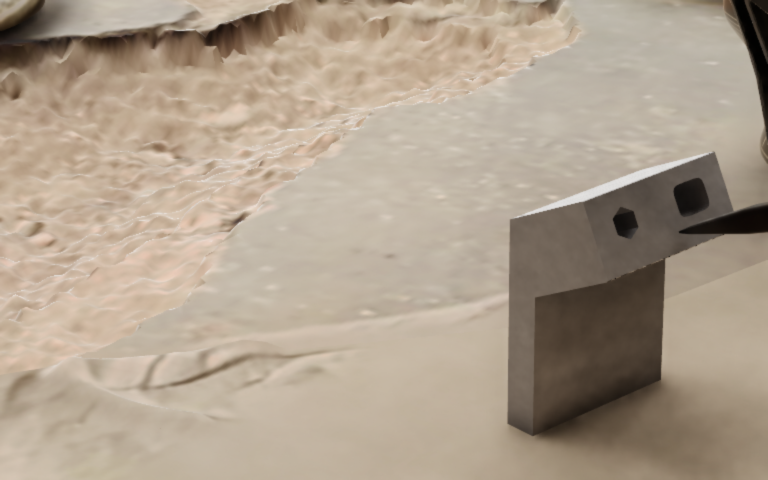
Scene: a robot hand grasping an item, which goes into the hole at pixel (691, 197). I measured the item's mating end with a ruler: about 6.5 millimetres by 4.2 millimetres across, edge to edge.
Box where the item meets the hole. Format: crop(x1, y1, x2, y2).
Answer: crop(598, 150, 768, 320)
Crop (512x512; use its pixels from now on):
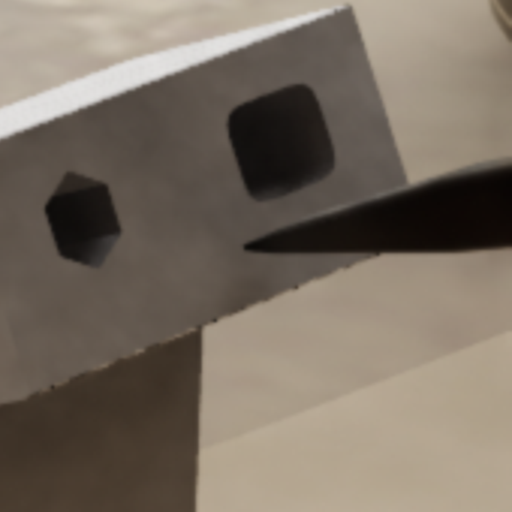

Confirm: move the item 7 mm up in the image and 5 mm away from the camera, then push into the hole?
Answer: No. Swing the item's tail end 3 degrees up in the image, pivoting on its leading end. Then make that move, and guide it straight in.

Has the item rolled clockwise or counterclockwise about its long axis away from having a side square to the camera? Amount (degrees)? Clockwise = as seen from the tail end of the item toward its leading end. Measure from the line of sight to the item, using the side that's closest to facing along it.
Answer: 11 degrees counterclockwise
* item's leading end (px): (267, 238)
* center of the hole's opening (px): (281, 142)
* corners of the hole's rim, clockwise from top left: (221, 111), (310, 77), (341, 172), (251, 208)
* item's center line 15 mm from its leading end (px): (403, 217)
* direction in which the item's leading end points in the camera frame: [-0.59, 0.10, 0.80]
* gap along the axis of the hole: 2 mm
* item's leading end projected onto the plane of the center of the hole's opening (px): (253, 241)
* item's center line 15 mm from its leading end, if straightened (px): (402, 208)
